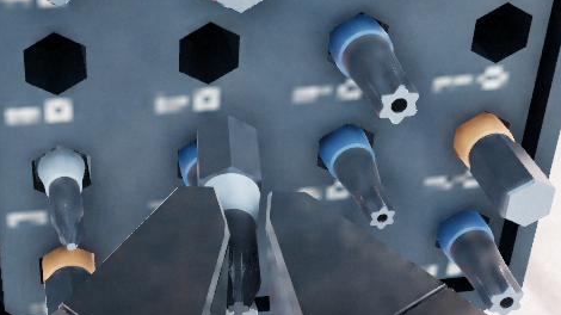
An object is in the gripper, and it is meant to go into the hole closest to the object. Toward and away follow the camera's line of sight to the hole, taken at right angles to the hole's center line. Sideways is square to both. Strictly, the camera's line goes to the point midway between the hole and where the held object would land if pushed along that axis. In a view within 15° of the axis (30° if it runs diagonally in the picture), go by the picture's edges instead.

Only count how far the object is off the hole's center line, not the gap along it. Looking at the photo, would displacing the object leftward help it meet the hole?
No
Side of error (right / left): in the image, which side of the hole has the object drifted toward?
Left
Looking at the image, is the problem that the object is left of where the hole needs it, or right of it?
It's left of it.
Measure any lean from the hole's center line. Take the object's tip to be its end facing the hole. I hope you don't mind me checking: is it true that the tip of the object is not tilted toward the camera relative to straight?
No
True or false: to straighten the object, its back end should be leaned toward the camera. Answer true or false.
true
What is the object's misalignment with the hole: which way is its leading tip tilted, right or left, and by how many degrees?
Right, 10 degrees
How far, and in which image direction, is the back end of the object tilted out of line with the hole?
10° to the left
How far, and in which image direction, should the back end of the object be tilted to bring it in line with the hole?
10° to the right
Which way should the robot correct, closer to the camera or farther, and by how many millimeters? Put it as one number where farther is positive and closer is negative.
-4.2 mm
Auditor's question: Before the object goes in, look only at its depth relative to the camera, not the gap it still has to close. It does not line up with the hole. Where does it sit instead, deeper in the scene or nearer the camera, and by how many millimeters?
Deeper in the scene, 4.2 mm
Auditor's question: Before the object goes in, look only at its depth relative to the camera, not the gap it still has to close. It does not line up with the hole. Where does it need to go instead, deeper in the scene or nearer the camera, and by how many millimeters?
Nearer the camera, 4.2 mm
